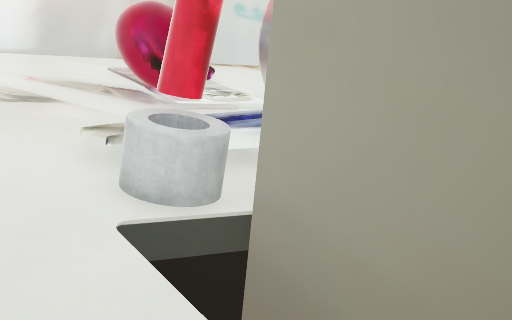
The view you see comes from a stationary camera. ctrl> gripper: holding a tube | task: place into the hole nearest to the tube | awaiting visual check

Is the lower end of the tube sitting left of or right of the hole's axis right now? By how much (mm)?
1.0 mm left
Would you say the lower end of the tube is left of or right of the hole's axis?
left
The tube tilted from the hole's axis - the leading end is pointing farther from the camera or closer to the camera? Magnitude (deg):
4° closer
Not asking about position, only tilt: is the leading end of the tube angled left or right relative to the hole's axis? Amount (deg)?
7° left
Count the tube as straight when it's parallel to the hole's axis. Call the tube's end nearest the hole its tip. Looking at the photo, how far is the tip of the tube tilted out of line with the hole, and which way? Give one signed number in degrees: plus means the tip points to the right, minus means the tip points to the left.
-7°
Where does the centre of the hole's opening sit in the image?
[179, 121]
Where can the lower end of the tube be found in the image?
[178, 95]
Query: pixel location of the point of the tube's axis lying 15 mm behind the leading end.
[191, 46]
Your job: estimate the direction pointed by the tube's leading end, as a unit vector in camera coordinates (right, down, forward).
[-0.27, 0.94, 0.19]
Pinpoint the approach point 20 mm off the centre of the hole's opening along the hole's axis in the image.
[188, 53]
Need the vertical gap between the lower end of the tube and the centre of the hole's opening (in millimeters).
6.9
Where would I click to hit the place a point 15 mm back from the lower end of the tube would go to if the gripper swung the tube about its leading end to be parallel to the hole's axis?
[185, 45]
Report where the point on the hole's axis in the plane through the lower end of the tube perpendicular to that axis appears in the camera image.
[182, 98]
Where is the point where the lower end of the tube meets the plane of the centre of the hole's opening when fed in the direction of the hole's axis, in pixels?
[175, 118]
